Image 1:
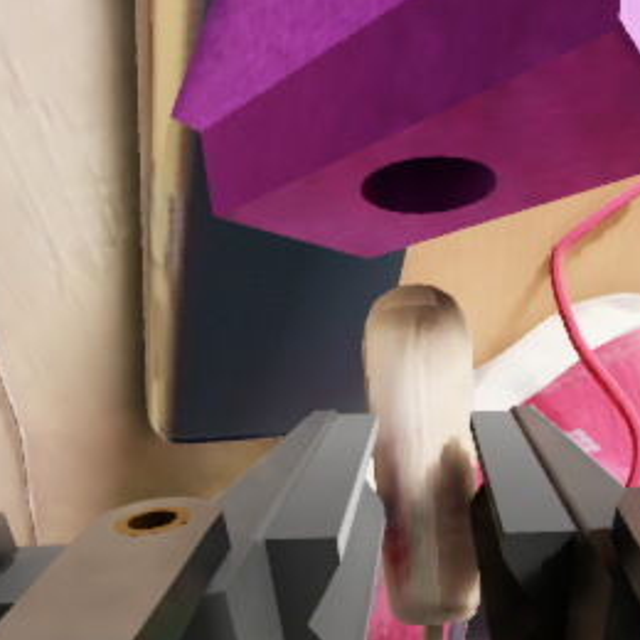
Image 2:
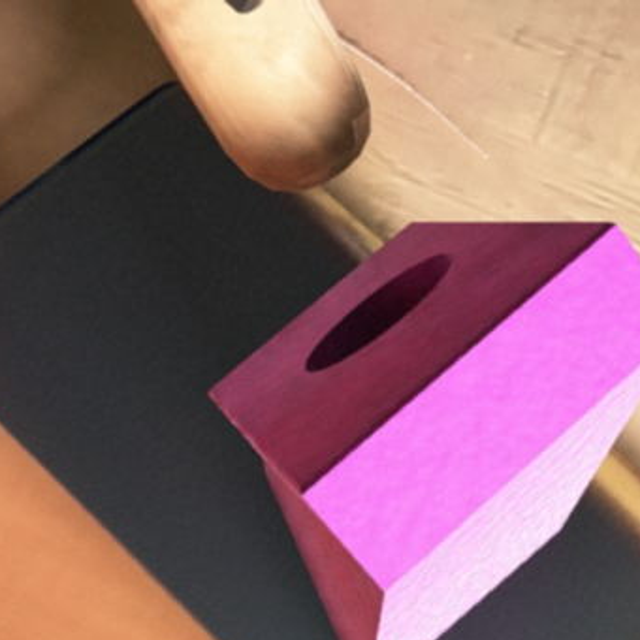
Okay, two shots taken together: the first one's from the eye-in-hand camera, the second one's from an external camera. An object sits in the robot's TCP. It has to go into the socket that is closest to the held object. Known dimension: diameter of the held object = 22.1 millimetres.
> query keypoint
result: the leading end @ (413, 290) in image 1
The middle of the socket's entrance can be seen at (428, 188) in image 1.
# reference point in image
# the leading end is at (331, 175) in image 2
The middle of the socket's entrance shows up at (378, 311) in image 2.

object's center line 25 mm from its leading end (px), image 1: (421, 417)
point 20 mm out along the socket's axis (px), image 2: (293, 205)
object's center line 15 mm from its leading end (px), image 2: (276, 84)
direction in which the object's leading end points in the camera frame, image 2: [0.49, 0.81, 0.33]
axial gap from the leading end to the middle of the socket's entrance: 20.0 mm
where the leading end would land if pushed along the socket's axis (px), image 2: (413, 281)
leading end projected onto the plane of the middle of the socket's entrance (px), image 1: (405, 178)
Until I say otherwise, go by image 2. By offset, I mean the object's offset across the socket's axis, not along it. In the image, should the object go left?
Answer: Yes
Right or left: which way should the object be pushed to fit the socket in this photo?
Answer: It should be pushed to the left.
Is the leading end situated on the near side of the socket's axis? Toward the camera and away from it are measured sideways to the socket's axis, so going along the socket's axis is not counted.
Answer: no
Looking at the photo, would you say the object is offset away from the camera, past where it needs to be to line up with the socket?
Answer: Yes
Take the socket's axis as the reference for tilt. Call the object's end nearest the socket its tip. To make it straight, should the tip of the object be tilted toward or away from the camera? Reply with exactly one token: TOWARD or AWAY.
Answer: TOWARD
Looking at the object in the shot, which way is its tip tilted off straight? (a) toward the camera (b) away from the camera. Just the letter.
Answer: b
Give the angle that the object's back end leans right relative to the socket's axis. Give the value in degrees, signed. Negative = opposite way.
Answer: 6
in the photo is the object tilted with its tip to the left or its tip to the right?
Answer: left
